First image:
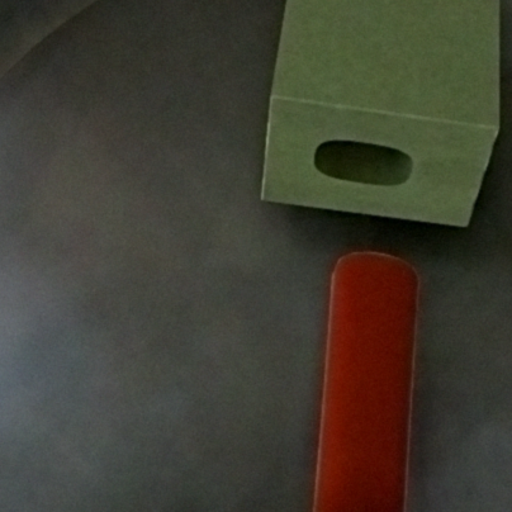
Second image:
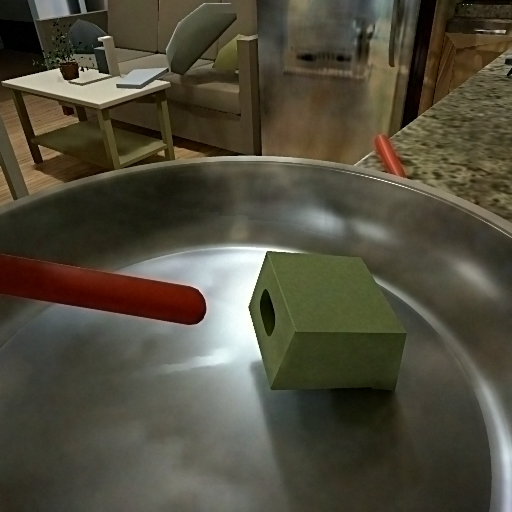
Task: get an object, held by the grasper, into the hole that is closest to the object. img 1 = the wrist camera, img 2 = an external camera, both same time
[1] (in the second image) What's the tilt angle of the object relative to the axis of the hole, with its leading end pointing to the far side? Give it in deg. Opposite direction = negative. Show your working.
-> If it were straight, the object would be seen about 78° from end-on
It's seen about 72° from end-on
Its back end leans 78 - 72 = 6° to the near side, so its leading end points to the far side
Answer: 6
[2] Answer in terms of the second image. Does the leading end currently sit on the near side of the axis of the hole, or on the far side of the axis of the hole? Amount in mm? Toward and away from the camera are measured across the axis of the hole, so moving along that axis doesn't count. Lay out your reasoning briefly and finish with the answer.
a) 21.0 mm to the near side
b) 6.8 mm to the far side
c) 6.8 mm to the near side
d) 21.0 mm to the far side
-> The second image: leading end at [204, 307], hole at [267, 312]
The first image: leading end at [377, 260], hole at [363, 163]
Let g be the gap along the axis, d the offset away from the second image's camera, and s the offset downward in the second image
s ≈ -1.1 mm
In the second image it looks 24.3 mm out along the axis: 0.94 g + 0.34 d = 24.3
In the first image it looks 4.4 mm across the axis (right is positive): -0.75 d + 0.66 s = 4.4
Solving: g = 28.3 mm, d = -6.8 mm
Answer: c
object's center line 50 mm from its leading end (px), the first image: [360, 481]
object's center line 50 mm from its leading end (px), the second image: [66, 284]
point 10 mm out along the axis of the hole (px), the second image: [244, 311]
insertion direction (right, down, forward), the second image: [0.95, 0.06, 0.31]
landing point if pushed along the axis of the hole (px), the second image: [273, 309]
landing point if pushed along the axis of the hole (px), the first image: [386, 149]
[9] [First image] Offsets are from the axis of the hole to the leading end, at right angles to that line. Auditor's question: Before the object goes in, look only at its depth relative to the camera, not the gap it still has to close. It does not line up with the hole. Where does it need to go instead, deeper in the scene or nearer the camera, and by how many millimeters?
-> Deeper in the scene, 5.3 mm
